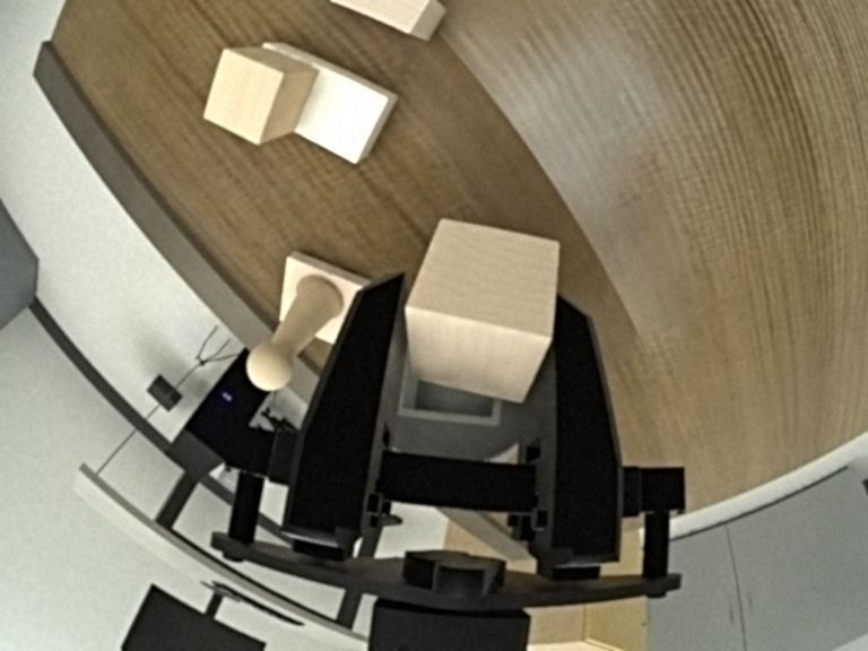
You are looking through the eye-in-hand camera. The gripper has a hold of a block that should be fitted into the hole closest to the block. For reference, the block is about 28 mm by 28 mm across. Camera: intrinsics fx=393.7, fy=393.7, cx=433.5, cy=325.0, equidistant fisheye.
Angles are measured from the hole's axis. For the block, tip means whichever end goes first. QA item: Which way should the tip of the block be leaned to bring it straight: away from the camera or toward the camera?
The tip should be leaned 8° away from the camera.
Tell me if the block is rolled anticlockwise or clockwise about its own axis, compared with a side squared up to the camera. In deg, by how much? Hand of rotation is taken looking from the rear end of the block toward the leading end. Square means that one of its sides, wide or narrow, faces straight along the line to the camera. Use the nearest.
3° clockwise
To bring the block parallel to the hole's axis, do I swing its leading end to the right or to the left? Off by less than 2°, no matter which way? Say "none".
right
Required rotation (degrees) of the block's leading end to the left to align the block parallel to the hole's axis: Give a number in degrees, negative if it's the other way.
-10
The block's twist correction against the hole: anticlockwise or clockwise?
The twist correction is anticlockwise.
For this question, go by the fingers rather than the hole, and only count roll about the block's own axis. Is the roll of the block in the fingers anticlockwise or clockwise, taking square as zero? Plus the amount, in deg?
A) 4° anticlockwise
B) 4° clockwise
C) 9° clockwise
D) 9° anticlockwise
C
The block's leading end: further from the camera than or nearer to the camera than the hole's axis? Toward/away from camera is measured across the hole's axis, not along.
nearer
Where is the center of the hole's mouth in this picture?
(452, 370)
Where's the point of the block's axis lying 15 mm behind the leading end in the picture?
(484, 309)
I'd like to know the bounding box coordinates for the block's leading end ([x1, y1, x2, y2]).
[410, 294, 535, 404]
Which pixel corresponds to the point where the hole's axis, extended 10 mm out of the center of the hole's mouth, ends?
(448, 359)
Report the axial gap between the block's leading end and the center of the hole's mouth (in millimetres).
29.1
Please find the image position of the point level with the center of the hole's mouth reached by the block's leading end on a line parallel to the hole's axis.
(481, 379)
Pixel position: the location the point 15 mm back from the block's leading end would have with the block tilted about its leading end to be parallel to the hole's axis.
(474, 319)
